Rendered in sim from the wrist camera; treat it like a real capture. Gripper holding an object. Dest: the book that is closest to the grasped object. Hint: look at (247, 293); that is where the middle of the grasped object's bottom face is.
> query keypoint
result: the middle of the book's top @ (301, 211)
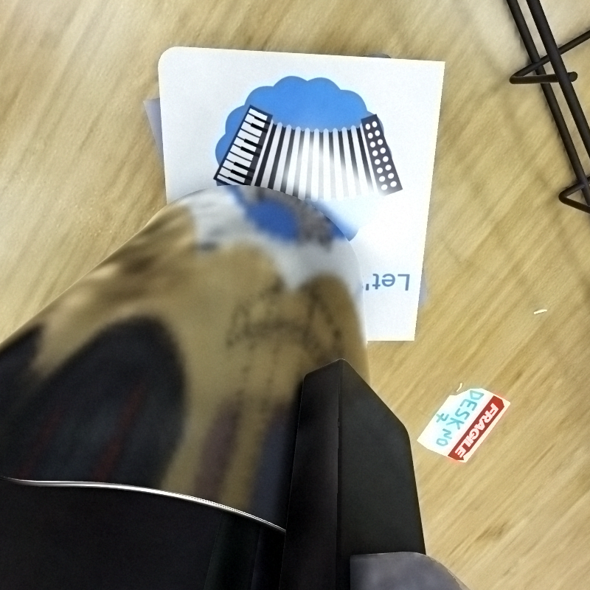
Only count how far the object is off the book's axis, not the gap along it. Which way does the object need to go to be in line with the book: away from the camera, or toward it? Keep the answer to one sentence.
It needs to go toward the camera.
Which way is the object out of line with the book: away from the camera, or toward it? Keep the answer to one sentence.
It is out of line away from the camera.
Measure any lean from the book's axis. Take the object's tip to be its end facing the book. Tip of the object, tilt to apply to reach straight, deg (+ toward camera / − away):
-9.6°
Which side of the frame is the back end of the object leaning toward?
Left
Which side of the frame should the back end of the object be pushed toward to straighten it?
Right
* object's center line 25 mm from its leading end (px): (229, 345)
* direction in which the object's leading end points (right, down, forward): [0.04, -0.42, 0.91]
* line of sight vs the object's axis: 36.0°
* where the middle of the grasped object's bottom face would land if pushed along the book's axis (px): (250, 279)
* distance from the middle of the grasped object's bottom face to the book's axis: 30 mm
